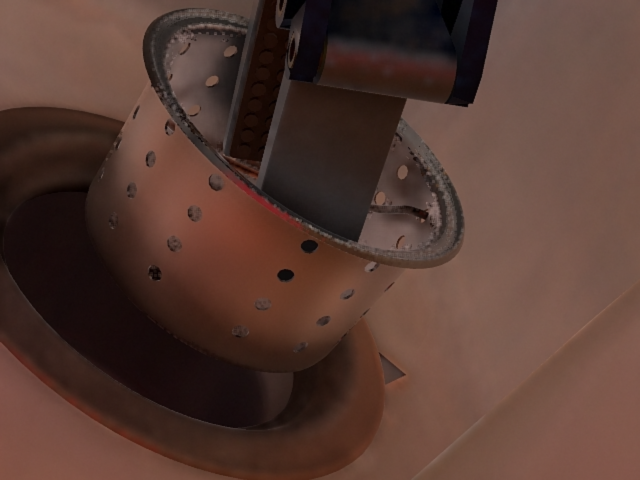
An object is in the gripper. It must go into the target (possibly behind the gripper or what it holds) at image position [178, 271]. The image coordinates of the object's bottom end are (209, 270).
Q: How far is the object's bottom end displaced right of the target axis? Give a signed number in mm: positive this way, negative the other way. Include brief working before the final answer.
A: Lower end at (209, 270), target at (178, 271)
Gap along the axis ≈ 3.8 mm
Pushed straight in, it lands at (200, 282)
Its miss has a component of 24.5 px right
Scale that way ≈ 4.51 px/mm
Offset = 24.5 / 4.51 = 5.4 mm
Answer: +5.4

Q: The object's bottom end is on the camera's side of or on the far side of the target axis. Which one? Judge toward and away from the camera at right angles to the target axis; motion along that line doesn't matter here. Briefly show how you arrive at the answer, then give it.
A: Lower end at (209, 270), target at (178, 271)
Gap along the axis ≈ 3.8 mm
Pushed straight in, it lands at (200, 282)
Its miss has a component of 4.9 px away from the camera
Scale that way ≈ 2.35 px/mm
Offset = 4.9 / 2.35 = 2.1 mm
Answer: Far side

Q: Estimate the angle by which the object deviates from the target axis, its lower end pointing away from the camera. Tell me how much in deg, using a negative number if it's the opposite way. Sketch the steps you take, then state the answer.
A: Lower end at (209, 270)
20 mm back along its center line: (256, 205)
If it were straight, that would be at (256, 205)
The difference has a component of 0.1 px towards the camera
At about 2.13 px/mm, that's 0.1 / 2.13 = 0.0 mm
Its tail end leans asin(0.0 / 20) = 0° that way
Answer: 0
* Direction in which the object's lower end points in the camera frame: [-0.54, 0.71, 0.45]
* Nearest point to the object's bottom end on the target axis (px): (186, 259)
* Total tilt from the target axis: 0°
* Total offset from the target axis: 5.8 mm
